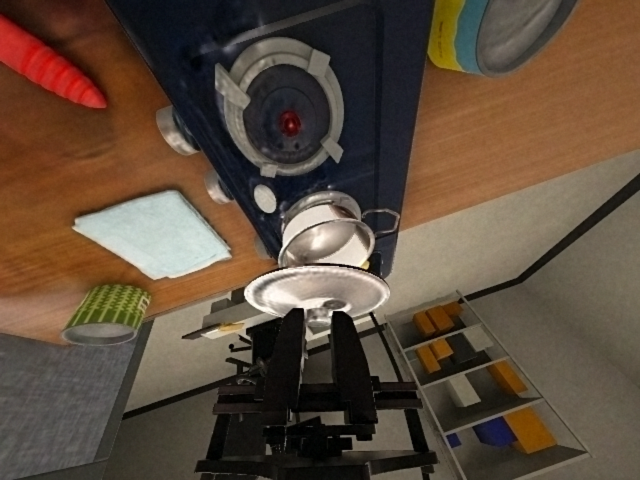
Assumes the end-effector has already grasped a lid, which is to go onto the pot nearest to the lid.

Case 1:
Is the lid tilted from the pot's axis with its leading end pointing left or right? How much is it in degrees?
Right, 14.5°

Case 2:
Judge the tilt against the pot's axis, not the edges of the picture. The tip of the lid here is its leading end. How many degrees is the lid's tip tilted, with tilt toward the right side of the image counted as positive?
14.5°

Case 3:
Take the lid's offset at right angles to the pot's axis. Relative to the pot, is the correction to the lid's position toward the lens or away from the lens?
Away from the lens

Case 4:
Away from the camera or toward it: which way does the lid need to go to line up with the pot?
away

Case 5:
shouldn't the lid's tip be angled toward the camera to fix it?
no

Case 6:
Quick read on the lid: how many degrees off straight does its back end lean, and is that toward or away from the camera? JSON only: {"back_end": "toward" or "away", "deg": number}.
{"back_end": "away", "deg": 3.1}

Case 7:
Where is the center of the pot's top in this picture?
[328, 258]

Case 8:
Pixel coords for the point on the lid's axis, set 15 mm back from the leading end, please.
[318, 321]

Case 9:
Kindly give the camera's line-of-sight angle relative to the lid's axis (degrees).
69.3°

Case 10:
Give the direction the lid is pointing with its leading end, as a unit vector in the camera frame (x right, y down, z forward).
[-0.01, -0.79, 0.61]

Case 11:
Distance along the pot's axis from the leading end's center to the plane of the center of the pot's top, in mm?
45.7 mm

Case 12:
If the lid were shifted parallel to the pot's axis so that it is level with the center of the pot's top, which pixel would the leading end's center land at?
[305, 249]
